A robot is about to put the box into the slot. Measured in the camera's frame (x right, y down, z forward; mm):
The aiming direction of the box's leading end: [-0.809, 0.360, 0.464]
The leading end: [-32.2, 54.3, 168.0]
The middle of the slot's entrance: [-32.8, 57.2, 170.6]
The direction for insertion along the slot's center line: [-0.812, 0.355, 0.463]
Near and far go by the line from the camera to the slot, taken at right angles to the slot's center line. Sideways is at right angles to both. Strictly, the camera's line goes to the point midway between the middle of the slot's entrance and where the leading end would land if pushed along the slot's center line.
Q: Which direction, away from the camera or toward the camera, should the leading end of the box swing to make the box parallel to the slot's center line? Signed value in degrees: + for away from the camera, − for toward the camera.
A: -0.2

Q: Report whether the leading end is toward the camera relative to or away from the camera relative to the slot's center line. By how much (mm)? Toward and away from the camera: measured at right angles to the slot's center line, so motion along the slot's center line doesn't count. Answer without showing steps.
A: Toward, 2.2 mm

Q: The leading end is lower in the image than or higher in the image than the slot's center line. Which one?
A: Higher
